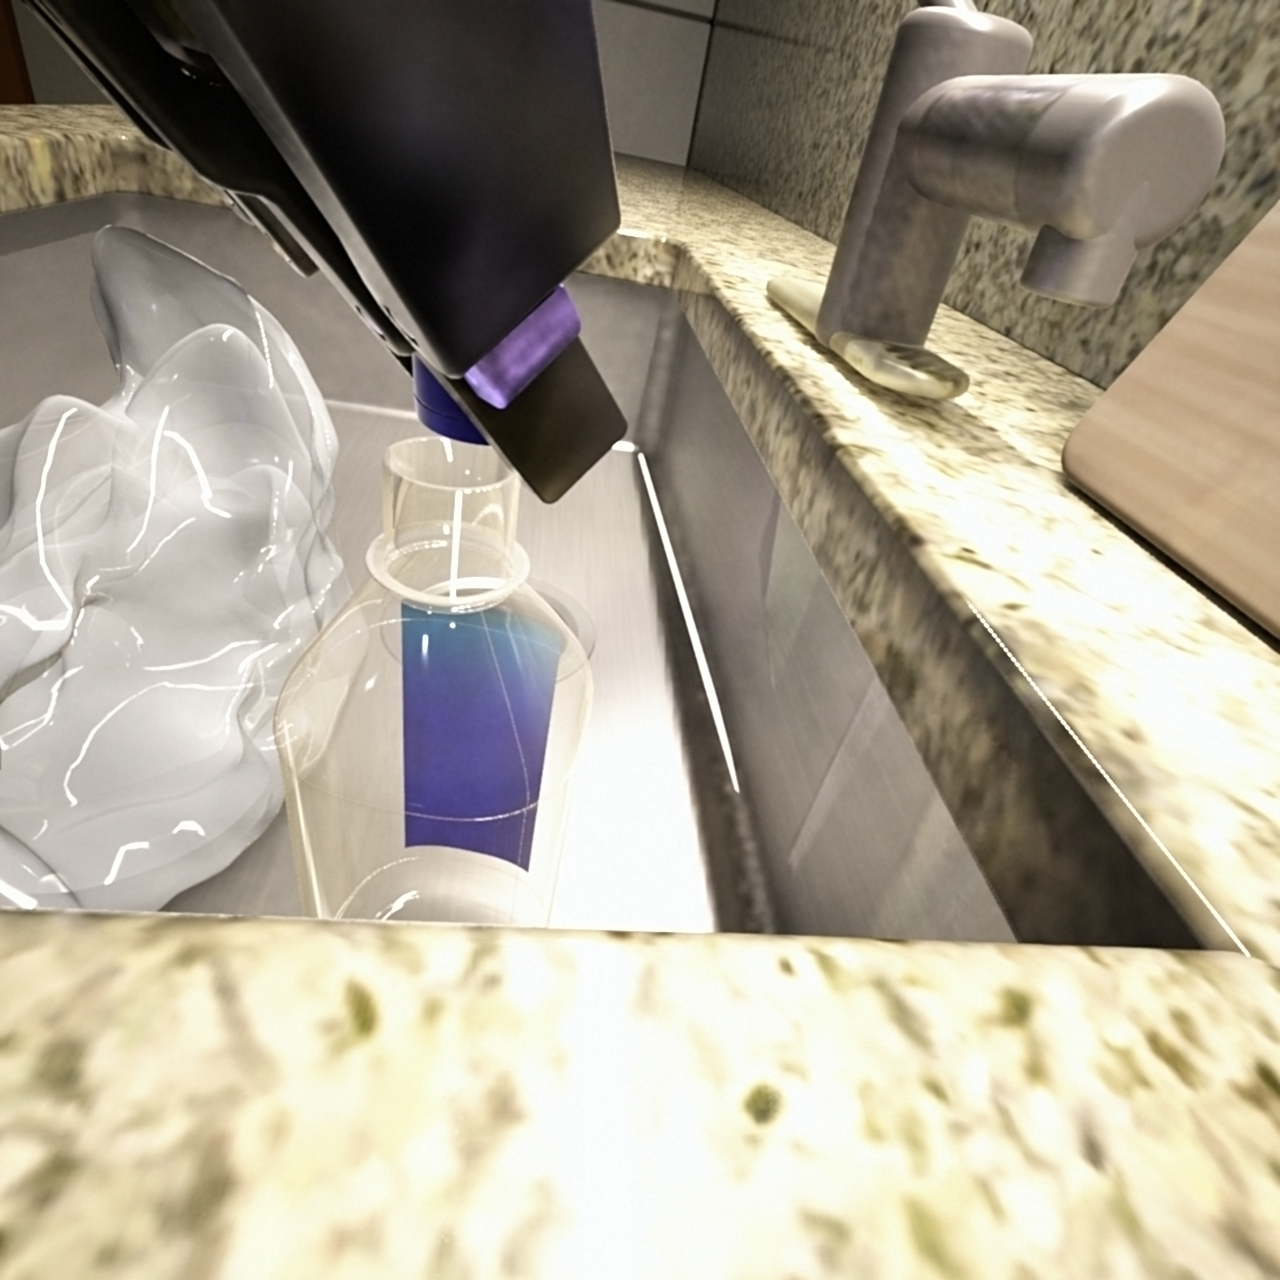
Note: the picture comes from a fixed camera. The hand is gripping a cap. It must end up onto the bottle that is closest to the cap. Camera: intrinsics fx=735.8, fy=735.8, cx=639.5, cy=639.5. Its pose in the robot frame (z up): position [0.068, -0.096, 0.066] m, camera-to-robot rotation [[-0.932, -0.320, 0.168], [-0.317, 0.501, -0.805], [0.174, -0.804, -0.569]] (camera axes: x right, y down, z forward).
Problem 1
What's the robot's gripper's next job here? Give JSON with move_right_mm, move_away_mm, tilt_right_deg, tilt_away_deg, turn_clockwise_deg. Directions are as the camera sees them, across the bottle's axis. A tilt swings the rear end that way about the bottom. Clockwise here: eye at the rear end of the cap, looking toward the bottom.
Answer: {"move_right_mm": -7.8, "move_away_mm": -6.8, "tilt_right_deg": 5, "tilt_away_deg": 3, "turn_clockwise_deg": 0}
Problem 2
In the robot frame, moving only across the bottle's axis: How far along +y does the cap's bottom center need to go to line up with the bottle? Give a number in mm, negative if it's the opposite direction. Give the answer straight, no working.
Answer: 9.6
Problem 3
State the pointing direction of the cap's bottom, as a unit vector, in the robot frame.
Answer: [-0.05, -0.09, -1.00]
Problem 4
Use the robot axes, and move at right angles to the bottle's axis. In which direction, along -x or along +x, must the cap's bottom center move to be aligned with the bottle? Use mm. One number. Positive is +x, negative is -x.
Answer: 3.7
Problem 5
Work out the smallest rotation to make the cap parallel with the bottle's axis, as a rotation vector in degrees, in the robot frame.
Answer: [5, -3, 0]
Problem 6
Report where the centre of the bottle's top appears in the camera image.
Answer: (452, 462)
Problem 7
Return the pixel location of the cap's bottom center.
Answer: (497, 413)
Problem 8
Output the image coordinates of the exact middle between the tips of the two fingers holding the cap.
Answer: (534, 426)
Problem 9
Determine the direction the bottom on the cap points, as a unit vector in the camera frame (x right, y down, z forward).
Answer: [-0.10, 0.77, 0.63]
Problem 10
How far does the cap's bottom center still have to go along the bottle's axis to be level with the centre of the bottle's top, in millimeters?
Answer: 7.9 mm
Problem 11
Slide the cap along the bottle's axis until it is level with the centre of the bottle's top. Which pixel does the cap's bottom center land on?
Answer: (495, 452)
